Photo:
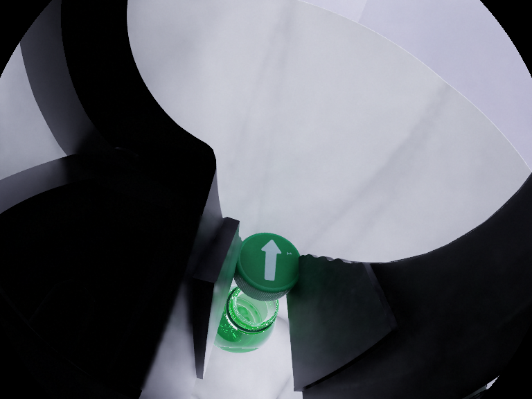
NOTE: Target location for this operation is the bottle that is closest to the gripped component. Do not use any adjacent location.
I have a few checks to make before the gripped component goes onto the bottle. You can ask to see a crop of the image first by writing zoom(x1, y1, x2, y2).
zoom(190, 230, 320, 360)
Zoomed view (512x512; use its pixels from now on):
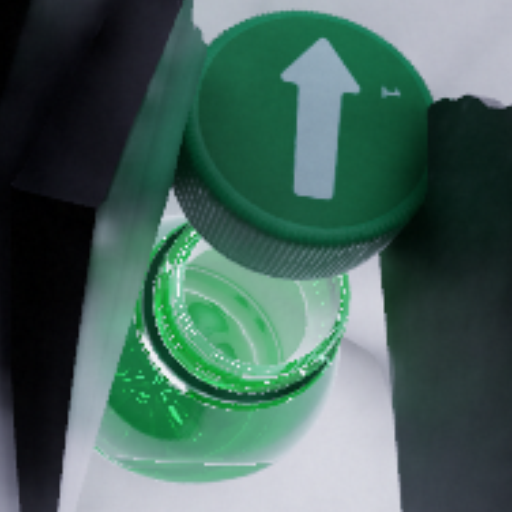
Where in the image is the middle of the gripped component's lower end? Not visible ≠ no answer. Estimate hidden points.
[292, 163]
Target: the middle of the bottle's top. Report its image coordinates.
[263, 288]
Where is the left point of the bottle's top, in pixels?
[171, 280]
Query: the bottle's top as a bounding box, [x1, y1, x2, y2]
[172, 204, 351, 375]
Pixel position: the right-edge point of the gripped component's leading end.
[410, 171]
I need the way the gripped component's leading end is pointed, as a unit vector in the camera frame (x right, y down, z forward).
[-0.23, 0.70, 0.68]
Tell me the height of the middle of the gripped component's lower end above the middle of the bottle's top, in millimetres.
19 mm
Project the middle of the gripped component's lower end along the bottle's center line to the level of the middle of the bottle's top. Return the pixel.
[259, 209]
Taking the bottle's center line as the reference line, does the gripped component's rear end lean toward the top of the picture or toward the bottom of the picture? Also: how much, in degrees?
Up, 4 deg
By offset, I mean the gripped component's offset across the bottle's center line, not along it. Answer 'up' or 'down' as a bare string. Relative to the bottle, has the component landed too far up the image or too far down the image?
up
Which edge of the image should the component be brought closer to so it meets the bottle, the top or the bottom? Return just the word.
bottom
